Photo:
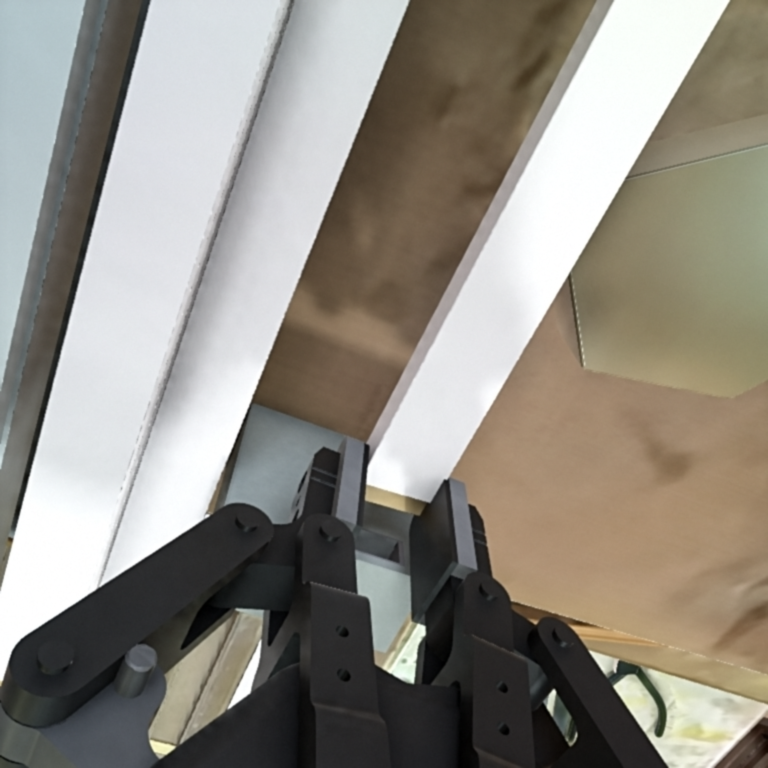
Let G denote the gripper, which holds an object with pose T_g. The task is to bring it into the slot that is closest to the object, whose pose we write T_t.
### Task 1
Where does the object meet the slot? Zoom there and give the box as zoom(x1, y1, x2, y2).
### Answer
zoom(140, 280, 560, 700)
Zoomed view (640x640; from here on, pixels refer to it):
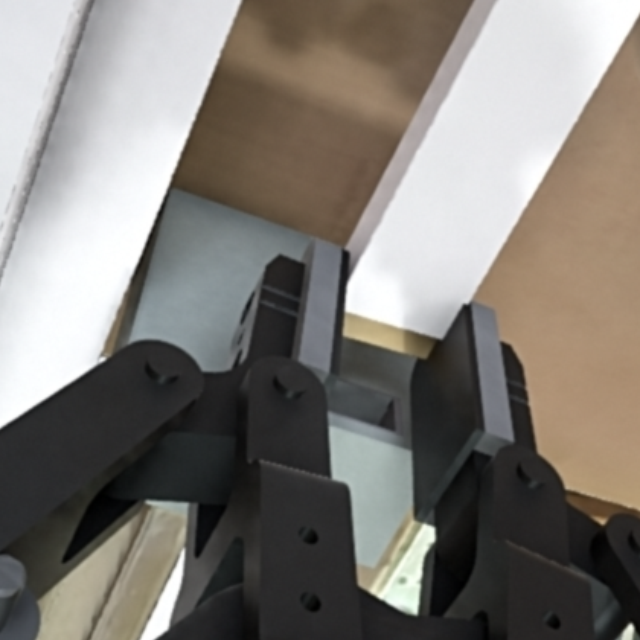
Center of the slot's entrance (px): (339, 397)
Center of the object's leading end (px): (372, 337)
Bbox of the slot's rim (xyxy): [281, 362, 396, 432]
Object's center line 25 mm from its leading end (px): (432, 229)
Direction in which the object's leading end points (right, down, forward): [-0.42, 0.82, 0.39]
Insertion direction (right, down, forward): [-0.40, 0.82, 0.41]
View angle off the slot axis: 53.9 degrees
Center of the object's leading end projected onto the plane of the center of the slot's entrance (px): (338, 402)
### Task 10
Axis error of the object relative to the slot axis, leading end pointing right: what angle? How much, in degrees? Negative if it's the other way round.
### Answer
-0.9
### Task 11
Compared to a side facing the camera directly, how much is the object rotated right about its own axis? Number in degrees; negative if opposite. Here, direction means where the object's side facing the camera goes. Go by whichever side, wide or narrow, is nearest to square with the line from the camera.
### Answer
24.8
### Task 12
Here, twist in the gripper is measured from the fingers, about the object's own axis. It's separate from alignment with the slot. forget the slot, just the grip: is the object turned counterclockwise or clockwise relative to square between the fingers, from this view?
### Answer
counterclockwise
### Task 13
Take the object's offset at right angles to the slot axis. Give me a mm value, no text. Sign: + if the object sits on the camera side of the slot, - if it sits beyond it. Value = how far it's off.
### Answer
1.6
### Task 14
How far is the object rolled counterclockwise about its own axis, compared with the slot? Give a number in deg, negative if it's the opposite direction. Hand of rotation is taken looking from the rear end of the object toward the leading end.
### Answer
6.1
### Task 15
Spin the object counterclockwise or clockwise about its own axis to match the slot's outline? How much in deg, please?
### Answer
6.1 degrees clockwise
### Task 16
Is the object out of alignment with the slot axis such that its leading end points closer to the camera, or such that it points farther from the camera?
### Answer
Closer
